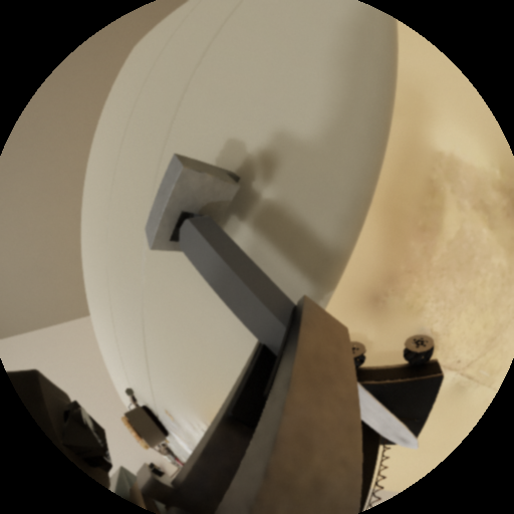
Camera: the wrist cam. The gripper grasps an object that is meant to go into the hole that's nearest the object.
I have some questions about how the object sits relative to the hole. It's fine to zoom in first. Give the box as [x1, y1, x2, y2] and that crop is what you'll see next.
[100, 190, 300, 390]
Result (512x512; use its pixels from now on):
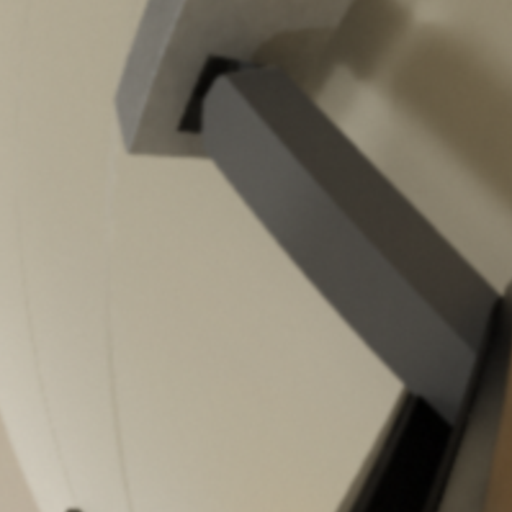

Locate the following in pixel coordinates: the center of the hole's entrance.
(219, 98)

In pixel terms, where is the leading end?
(229, 95)

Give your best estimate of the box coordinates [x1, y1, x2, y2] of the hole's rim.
[176, 54, 264, 135]

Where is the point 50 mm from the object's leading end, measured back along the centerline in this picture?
(408, 296)

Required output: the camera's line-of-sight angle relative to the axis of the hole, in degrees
42 deg

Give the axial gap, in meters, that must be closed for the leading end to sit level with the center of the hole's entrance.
0.0044 m

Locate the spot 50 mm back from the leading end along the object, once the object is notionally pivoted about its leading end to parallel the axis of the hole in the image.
(355, 319)

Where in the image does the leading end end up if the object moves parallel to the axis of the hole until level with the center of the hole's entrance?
(222, 82)

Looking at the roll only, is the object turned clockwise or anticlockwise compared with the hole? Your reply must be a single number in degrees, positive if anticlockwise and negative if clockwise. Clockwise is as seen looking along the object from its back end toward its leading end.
11

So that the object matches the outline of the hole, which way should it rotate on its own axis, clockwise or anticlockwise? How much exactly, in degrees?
Clockwise, 11 deg

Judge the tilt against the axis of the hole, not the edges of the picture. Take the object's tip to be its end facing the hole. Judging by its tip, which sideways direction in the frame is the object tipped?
Left

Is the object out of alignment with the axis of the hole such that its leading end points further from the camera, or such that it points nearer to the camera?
Nearer

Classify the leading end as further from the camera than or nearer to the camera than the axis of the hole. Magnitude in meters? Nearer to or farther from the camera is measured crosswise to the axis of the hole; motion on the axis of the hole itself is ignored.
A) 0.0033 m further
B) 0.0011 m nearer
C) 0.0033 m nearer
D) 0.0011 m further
C
